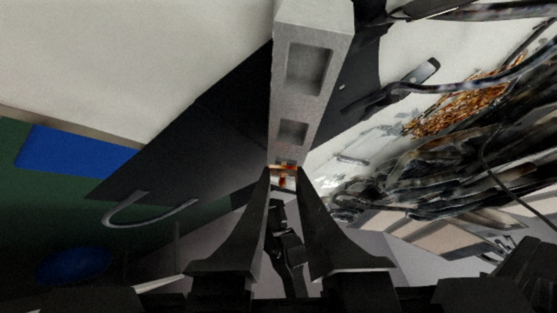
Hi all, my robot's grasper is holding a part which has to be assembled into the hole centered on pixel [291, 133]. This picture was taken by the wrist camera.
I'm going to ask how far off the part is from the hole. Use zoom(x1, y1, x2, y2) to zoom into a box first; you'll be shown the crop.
zoom(230, 90, 350, 210)
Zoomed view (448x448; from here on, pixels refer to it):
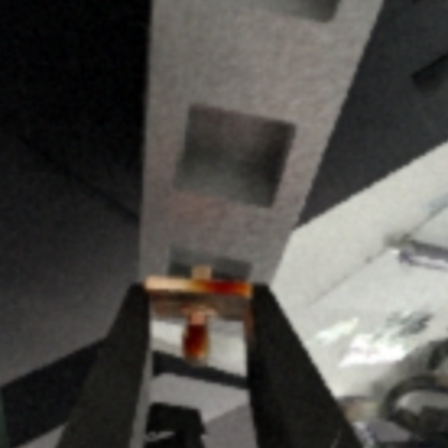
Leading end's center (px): (201, 268)
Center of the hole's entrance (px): (230, 159)
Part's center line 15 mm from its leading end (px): (196, 341)
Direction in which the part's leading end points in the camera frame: [0.08, -0.95, 0.30]
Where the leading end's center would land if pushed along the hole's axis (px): (214, 211)
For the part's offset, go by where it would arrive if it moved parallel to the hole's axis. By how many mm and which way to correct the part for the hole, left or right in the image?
1 mm right
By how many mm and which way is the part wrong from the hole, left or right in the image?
1 mm left
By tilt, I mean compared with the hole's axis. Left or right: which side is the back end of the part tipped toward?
Right
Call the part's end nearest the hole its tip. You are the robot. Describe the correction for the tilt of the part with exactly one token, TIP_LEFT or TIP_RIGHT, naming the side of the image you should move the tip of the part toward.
TIP_RIGHT
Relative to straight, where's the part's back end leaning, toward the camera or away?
It's leaning away from the camera.
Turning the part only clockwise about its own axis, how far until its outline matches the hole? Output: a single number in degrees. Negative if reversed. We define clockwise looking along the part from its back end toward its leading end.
6.1
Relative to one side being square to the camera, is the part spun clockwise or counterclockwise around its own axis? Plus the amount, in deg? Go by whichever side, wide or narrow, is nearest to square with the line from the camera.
Counterclockwise, 3.1°
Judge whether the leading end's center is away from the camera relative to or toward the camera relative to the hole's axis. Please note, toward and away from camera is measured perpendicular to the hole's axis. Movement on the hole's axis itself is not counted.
Away
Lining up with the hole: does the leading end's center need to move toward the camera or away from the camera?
Toward
